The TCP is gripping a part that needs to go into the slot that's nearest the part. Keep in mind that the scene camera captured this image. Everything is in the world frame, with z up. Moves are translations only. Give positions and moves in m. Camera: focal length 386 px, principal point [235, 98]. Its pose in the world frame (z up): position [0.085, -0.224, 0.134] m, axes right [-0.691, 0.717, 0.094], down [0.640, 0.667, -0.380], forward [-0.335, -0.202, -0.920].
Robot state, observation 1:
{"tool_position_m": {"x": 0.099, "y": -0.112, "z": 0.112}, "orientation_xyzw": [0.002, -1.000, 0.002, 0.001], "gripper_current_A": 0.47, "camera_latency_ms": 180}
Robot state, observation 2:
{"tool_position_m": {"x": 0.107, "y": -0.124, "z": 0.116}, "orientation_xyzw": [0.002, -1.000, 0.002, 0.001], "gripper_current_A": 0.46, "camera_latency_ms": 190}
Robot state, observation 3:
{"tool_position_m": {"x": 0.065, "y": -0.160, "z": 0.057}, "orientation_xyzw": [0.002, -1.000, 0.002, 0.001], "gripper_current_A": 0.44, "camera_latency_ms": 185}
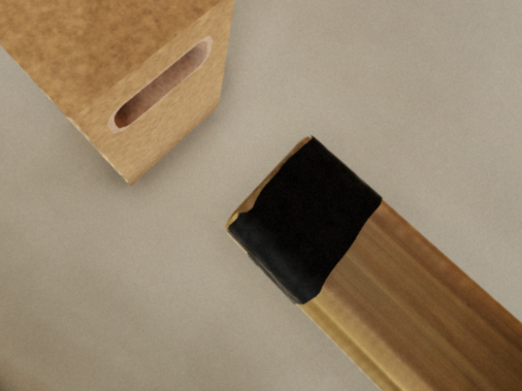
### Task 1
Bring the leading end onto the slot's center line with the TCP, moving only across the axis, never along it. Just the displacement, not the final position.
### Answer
{"x": 0.000, "y": 0.000, "z": -0.004}
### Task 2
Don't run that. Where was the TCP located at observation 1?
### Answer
{"x": 0.099, "y": -0.112, "z": 0.112}
